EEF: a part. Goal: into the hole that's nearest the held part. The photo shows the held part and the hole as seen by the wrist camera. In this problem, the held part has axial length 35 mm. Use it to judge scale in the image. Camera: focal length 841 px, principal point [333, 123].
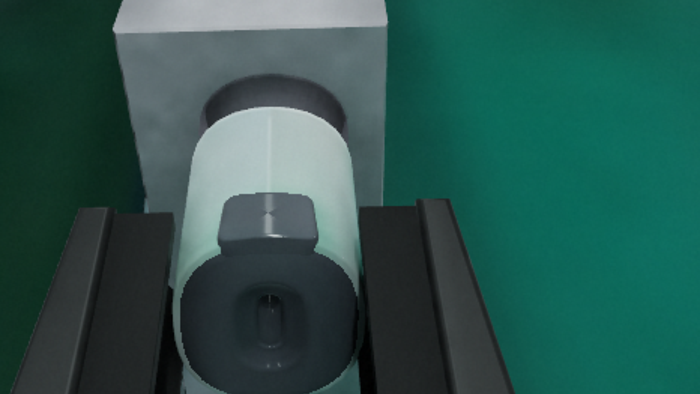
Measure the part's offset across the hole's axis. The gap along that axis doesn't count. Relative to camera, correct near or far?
Far
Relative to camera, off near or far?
Near
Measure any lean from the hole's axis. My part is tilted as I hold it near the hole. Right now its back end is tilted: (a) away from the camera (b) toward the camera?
b
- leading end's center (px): [272, 184]
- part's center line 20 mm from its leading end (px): [271, 256]
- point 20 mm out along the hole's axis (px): [270, 214]
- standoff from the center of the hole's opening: 1.7 cm
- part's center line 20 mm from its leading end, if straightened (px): [268, 271]
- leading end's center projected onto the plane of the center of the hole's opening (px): [275, 125]
